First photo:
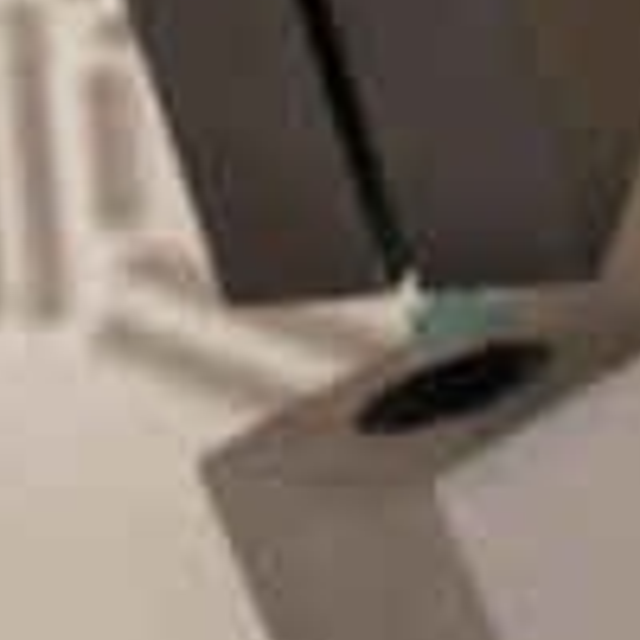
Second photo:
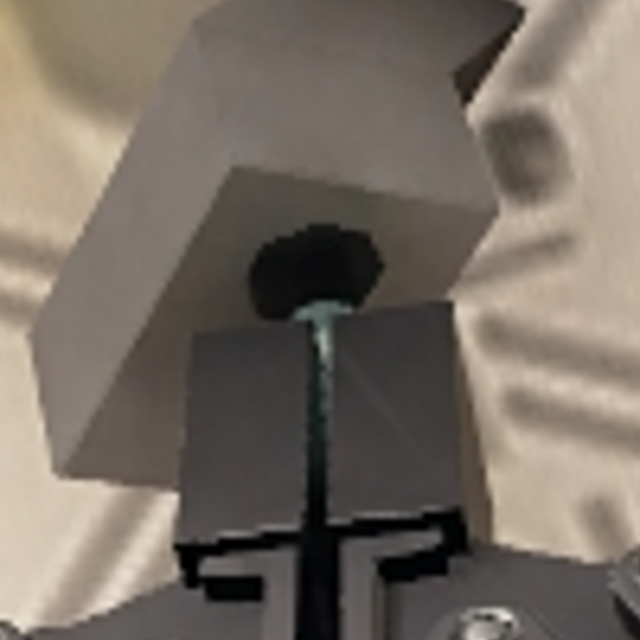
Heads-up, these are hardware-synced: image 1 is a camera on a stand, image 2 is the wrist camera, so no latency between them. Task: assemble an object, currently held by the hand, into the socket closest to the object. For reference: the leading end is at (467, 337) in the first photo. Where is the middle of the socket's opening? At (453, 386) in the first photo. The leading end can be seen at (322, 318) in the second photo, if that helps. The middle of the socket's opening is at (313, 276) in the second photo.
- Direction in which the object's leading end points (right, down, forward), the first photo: [0.27, 0.96, 0.05]
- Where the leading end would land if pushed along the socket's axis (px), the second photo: (318, 307)
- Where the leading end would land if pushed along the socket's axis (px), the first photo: (476, 359)
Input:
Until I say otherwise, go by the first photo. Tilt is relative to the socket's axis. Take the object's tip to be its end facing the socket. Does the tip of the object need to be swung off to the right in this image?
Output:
Yes.
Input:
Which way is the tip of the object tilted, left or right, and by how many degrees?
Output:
Left, 8 degrees
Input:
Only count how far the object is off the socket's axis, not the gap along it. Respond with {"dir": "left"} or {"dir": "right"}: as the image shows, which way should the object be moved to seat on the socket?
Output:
{"dir": "left"}
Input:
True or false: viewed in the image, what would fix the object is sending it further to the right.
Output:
False
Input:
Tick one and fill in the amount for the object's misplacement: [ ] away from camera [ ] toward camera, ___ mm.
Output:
Away from camera, 2.7 mm
